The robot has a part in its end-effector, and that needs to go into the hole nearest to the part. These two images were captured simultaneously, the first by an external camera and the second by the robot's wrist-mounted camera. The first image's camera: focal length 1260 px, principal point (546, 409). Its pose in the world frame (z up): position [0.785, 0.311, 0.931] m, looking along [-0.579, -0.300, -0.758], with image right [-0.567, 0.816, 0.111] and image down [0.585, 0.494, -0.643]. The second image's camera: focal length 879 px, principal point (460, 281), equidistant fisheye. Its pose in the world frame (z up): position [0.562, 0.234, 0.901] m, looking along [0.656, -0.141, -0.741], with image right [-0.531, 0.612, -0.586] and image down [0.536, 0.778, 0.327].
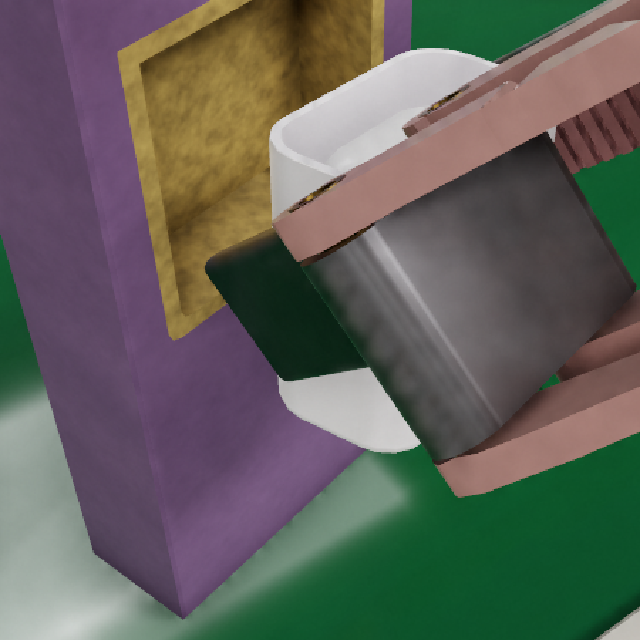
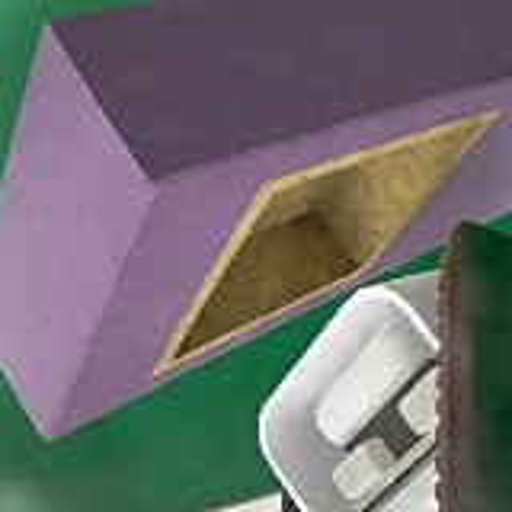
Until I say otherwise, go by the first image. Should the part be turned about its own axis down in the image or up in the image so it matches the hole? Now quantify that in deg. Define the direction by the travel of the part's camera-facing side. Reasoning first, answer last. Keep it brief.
Across its leading end, its midline runs from (339, 335) to (342, 84)
Matched to the hole, that would run from (351, 324) to (328, 94)
So it's rolled about 9° up in the image
=> down, 9°
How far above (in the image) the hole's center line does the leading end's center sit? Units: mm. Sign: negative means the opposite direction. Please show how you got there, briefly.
Leading end at (340, 219), hole at (274, 131)
Gap along the axis ≈ 17.7 mm
Pushed straight in, it lands at (256, 169)
Its miss has a component of 41.9 px down in the image
Scale that way ≈ 6.27 px/mm
Offset = 41.9 / 6.27 = 6.7 mm
=> -6.7
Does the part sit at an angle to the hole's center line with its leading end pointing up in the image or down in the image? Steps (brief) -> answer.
Leading end at (340, 219)
10 mm back along its center line: (394, 241)
If it were straight, that would be at (390, 248)
The difference has a component of 7.8 px up in the image
At about 6.51 px/mm, that's 7.8 / 6.51 = 1.2 mm
Its tail end leans asin(1.2 / 10) = 7° that way, so its leading end points down in the image
=> down
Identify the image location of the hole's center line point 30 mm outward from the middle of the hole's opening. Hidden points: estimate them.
(422, 216)
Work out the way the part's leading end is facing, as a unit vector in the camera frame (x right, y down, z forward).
[-0.87, -0.39, 0.31]
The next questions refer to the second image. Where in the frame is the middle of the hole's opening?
(326, 239)
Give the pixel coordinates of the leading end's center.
(393, 324)
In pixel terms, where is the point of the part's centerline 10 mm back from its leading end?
(427, 369)
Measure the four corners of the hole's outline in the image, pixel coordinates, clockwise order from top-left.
(273, 192), (486, 119), (359, 270), (169, 362)
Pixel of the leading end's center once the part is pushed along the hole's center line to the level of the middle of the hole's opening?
(334, 246)
